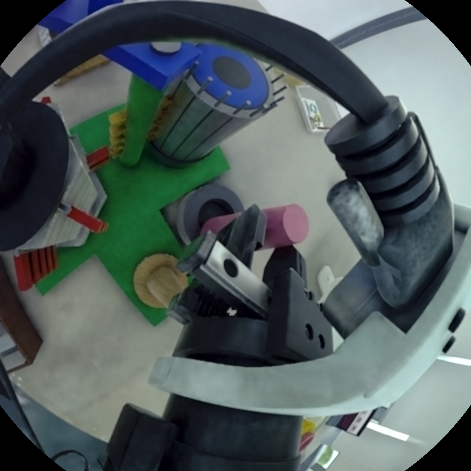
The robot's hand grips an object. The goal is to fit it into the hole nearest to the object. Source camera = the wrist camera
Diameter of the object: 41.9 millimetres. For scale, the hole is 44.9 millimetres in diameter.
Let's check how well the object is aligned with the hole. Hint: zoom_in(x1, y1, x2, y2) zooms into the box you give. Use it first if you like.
zoom_in(170, 140, 330, 300)
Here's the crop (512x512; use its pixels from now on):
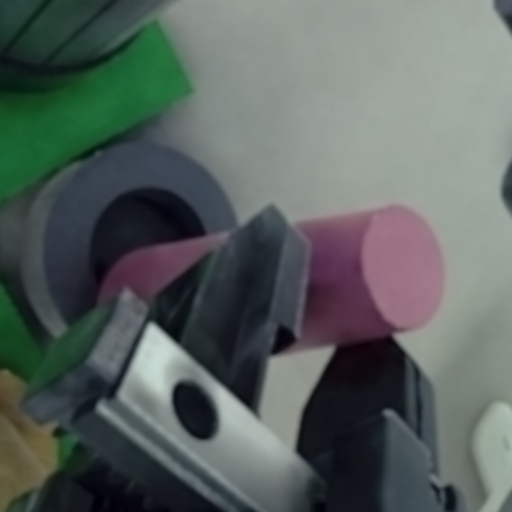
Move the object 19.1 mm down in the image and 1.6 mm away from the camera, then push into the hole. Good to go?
No. That move goes the wrong way. Swing the object's rear end 7 deg down in the image, pivoting on its leading end. Move the object 19.1 mm up in the image and 1.6 mm away from the camera. Then guide it straight in.
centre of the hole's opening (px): [152, 254]
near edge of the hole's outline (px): [89, 252]
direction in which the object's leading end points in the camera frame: [-0.52, 0.09, 0.85]
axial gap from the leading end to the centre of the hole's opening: 7.2 mm
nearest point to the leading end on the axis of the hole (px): [162, 253]
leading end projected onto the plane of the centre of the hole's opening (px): [147, 311]
